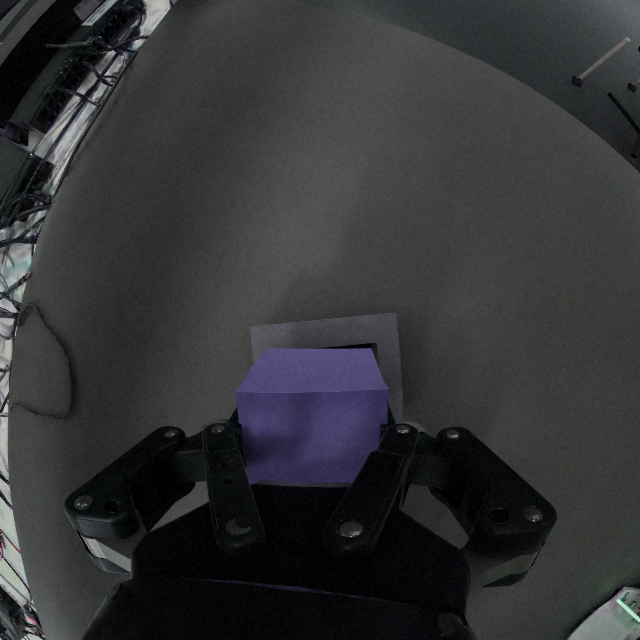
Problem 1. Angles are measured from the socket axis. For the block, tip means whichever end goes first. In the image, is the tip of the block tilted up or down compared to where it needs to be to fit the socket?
up

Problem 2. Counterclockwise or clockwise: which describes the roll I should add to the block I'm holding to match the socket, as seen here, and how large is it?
Counterclockwise, 5.3°.

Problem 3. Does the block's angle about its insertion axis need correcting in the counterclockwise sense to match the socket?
Yes.

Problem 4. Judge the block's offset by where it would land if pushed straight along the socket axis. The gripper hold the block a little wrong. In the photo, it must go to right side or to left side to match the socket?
Right side

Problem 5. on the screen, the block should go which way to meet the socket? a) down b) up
a

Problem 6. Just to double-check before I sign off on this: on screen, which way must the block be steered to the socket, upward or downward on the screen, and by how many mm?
Downward, 3 mm
